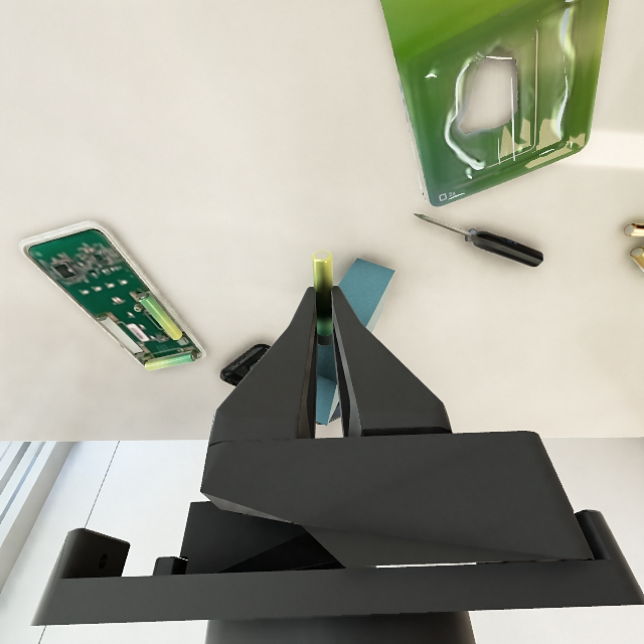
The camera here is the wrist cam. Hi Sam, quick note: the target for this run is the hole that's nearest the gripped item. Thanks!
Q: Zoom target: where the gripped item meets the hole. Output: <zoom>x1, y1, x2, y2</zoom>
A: <zoom>270, 270, 380, 380</zoom>
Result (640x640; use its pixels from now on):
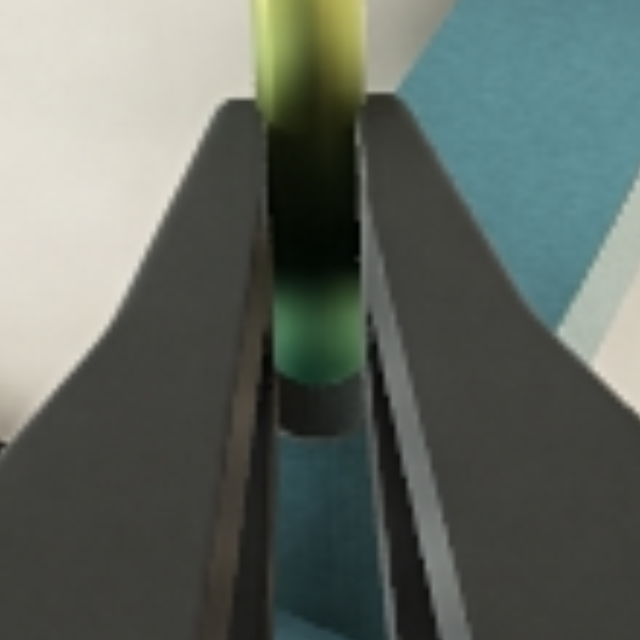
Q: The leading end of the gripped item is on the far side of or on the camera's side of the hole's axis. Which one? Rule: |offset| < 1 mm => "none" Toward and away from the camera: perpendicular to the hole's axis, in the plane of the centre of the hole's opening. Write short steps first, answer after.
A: Leading end at [319, 360], hole at [312, 395]
Gap along the axis ≈ 6.6 mm
Pushed straight in, it lands at [310, 415]
Its miss has a component of 20.1 px towards the camera
Scale that way ≈ 8.97 px/mm
Offset = 20.1 / 8.97 = 2.2 mm
So: camera's side
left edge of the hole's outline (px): [255, 386]
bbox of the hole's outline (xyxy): [255, 354, 368, 437]
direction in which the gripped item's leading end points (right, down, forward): [0.03, 0.72, 0.70]
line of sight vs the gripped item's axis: 44 degrees
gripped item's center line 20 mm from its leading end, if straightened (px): [350, 171]
